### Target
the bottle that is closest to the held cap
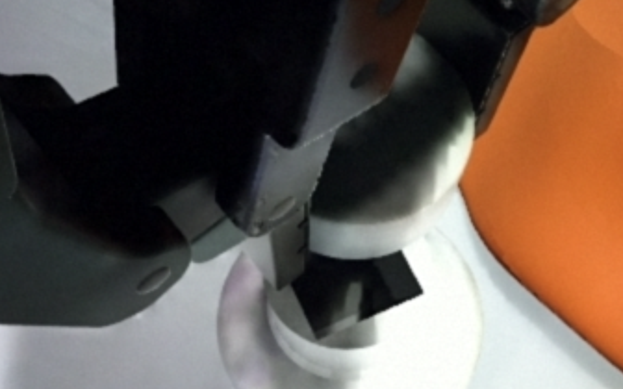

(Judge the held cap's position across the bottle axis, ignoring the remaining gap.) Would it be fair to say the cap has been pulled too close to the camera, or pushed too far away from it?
pushed
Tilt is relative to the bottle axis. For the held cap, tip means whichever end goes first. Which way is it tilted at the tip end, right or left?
left
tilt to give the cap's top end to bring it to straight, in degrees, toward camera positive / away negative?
-5°
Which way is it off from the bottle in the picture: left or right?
Right
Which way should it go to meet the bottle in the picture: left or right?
Left
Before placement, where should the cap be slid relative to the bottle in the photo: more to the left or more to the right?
It should be slid more to the left.
